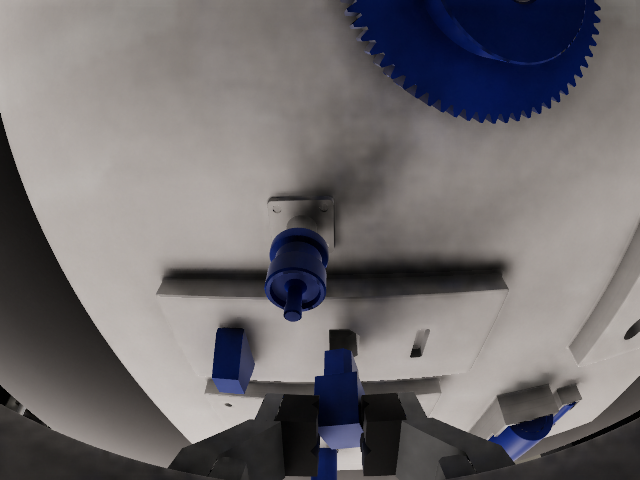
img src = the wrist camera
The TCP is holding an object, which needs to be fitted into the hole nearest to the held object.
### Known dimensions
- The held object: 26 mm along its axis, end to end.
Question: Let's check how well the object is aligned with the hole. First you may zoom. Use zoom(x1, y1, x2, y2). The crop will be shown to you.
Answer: zoom(270, 300, 430, 460)
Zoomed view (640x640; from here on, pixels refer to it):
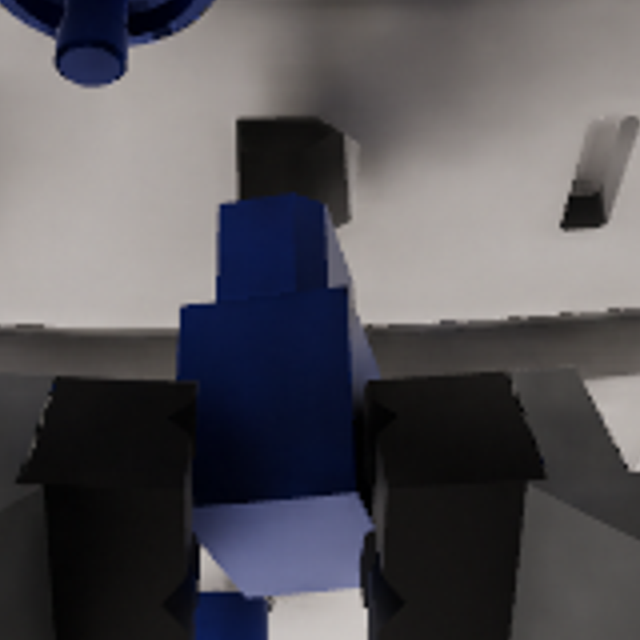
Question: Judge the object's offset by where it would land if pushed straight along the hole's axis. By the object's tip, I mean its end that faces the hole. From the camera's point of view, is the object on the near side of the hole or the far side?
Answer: The near side.
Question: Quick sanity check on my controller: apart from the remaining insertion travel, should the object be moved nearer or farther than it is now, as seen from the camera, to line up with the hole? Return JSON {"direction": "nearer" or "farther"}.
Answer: {"direction": "farther"}
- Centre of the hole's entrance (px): [291, 184]
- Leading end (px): [291, 251]
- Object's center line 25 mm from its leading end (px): [295, 536]
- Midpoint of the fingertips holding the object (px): [280, 453]
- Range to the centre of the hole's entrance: 11.4 cm
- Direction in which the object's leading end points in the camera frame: [0.03, -0.59, 0.81]
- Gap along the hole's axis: 8.0 mm
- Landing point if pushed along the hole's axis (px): [288, 174]
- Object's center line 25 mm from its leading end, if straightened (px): [299, 534]
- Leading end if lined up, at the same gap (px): [294, 261]
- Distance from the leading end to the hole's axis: 1.5 mm
